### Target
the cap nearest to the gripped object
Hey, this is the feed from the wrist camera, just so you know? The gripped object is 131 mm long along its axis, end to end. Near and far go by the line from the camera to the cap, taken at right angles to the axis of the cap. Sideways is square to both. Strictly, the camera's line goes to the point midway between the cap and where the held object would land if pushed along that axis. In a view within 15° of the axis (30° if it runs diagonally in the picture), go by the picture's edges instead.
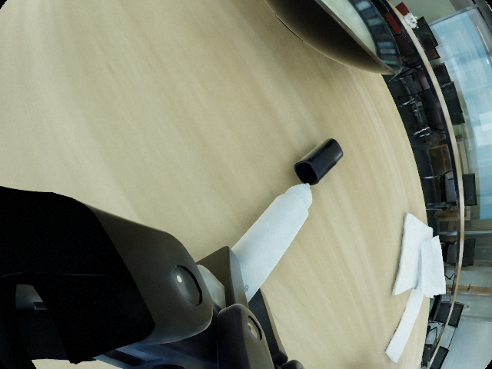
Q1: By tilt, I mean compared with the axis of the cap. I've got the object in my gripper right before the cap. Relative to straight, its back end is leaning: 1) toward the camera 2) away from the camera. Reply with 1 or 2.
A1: 1
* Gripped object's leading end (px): (307, 184)
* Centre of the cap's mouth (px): (306, 173)
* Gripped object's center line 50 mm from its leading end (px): (268, 237)
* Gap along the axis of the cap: 4 mm
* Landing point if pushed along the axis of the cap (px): (310, 181)
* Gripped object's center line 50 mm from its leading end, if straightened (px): (251, 236)
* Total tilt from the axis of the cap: 16°
